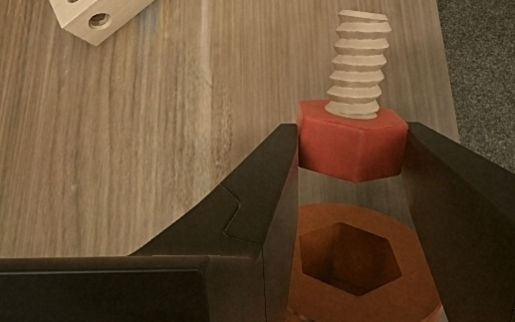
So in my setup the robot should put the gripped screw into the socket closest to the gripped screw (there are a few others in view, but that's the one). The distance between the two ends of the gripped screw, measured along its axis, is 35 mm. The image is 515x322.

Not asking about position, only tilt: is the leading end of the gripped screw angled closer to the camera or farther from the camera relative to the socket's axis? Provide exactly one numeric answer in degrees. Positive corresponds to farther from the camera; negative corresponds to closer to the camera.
-6
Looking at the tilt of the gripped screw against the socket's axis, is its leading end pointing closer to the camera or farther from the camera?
Closer
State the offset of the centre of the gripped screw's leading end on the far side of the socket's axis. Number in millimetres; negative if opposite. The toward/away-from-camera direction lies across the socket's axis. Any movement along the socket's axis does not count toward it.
-16.4
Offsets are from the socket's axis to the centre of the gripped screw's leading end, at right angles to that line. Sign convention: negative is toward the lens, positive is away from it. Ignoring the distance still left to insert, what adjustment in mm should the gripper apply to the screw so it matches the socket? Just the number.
16.4
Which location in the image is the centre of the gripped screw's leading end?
(344, 160)
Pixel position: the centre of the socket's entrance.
(348, 255)
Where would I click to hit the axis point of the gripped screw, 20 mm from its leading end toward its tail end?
(356, 78)
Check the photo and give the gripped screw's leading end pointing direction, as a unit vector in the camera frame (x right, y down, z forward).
[-0.12, 0.97, 0.19]
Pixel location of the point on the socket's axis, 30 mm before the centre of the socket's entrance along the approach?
(363, 163)
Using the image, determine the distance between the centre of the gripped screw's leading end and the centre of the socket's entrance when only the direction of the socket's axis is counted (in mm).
37.9
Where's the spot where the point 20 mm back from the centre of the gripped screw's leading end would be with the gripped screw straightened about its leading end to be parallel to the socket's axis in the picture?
(355, 81)
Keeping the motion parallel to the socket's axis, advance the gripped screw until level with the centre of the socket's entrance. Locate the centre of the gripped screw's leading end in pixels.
(324, 290)
